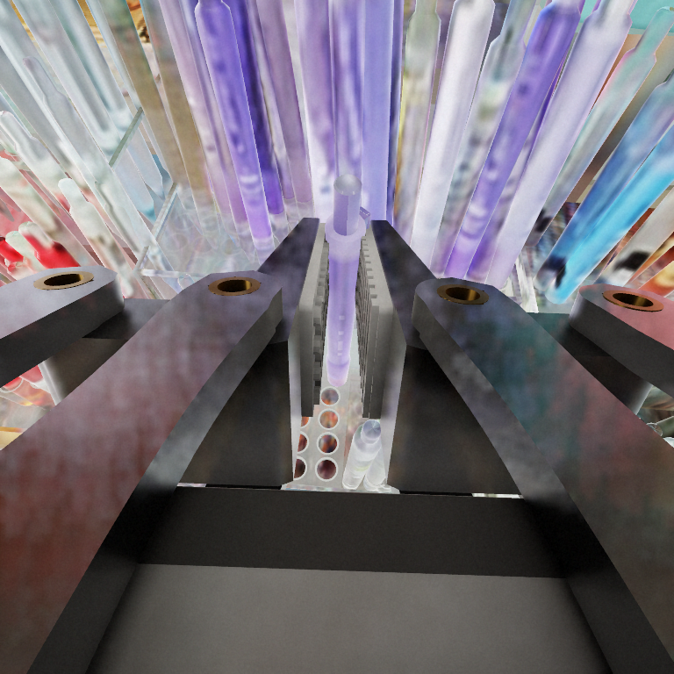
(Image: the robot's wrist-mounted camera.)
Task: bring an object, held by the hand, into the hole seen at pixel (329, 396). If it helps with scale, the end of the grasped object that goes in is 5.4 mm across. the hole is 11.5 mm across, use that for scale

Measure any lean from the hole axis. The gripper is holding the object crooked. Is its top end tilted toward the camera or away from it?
toward

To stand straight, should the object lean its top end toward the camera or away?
away

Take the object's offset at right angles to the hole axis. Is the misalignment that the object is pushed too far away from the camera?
No

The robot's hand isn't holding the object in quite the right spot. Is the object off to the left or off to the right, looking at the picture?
It's off to the right.

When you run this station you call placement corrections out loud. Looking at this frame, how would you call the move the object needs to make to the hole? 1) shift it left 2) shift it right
1
